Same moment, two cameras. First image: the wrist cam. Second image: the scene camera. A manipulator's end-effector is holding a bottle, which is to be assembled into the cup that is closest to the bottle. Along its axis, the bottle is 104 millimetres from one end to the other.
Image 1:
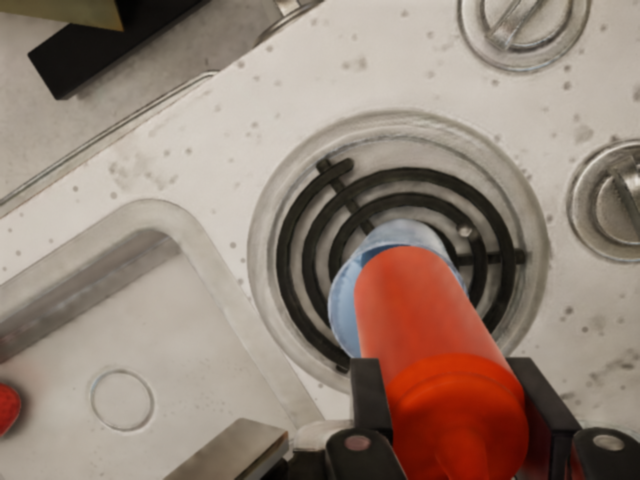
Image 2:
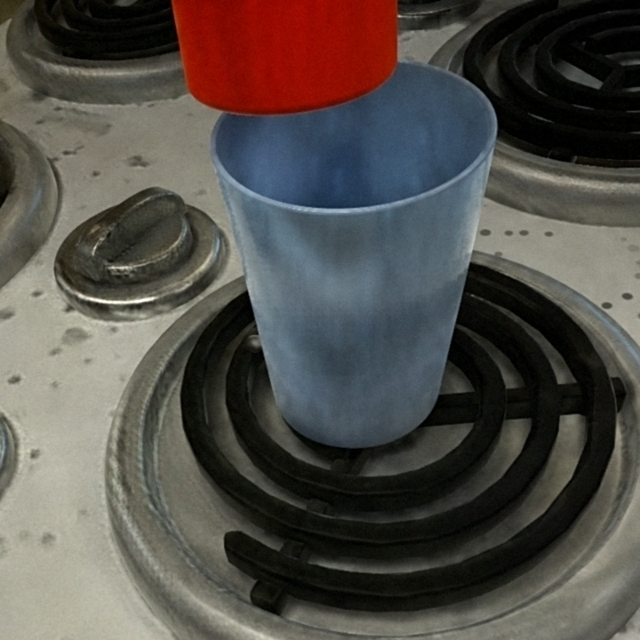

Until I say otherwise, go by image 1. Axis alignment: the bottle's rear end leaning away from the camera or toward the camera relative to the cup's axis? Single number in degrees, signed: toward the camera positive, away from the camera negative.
-4.0
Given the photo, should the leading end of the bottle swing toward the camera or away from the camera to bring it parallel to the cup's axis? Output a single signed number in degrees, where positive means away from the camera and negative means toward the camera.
4.0
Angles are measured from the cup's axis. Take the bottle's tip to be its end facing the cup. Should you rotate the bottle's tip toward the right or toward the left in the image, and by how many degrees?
Toward the right, 7.8°
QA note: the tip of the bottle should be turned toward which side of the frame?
Right
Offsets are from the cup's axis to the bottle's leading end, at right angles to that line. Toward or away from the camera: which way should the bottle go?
Away from the camera
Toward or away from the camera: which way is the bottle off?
Toward the camera
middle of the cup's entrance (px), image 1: (397, 310)
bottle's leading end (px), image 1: (404, 293)
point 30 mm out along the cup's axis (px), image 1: (395, 340)
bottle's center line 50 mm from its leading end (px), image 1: (428, 362)
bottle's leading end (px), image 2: (291, 78)
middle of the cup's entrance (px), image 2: (351, 127)
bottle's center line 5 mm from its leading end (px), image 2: (288, 45)
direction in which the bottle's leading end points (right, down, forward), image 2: [0.11, 0.75, 0.66]
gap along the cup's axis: 10.6 mm
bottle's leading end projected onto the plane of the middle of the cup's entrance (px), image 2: (298, 139)
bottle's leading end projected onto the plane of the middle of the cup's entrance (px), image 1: (404, 285)
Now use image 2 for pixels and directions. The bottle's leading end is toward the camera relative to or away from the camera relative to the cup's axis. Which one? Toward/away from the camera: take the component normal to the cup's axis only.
toward
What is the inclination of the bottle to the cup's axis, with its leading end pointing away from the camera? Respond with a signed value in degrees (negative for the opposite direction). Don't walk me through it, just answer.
-8.7
